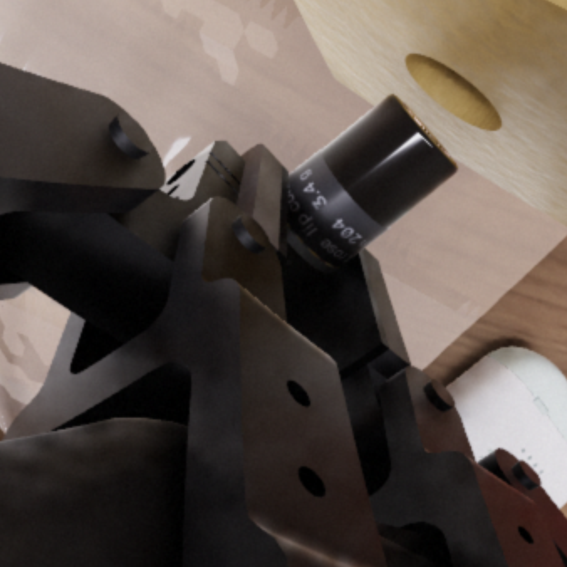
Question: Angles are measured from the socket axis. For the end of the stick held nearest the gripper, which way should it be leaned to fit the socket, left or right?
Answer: right
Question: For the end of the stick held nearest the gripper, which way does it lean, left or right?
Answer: left
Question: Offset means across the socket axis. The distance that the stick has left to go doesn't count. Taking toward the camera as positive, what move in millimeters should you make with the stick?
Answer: 5.2 mm
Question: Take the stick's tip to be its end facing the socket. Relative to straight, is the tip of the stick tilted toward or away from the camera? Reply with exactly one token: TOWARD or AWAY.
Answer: TOWARD
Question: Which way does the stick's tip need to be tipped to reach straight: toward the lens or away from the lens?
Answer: Away from the lens, by 16°.
